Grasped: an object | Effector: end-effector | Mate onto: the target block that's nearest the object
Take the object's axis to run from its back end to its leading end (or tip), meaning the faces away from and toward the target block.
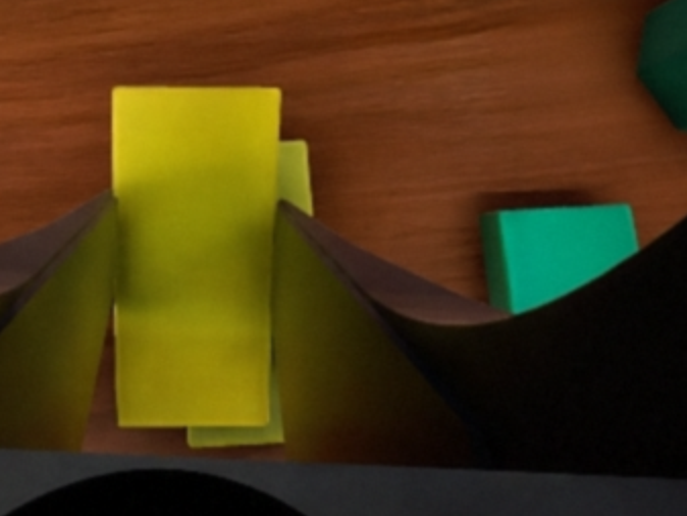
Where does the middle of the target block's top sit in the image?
(249, 286)
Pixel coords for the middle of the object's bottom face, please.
(195, 262)
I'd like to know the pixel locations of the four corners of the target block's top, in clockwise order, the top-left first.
(172, 146), (307, 137), (334, 442), (185, 450)
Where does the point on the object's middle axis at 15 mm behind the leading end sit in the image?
(196, 262)
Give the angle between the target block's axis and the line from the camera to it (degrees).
3
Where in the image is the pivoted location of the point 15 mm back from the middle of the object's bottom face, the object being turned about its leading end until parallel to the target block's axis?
(189, 263)
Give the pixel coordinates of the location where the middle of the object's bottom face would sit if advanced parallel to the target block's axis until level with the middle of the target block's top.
(197, 261)
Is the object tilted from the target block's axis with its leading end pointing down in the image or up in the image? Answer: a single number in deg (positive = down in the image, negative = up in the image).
0
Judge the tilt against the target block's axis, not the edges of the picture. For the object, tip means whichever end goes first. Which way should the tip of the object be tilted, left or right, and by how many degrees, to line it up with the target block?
Right, 4 degrees
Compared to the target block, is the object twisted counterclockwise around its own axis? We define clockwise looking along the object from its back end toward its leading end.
No
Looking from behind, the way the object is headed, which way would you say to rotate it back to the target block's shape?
Counterclockwise.
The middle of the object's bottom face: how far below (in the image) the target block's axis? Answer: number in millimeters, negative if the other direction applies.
-5.0
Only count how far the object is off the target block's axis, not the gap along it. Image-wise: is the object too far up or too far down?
Too far up
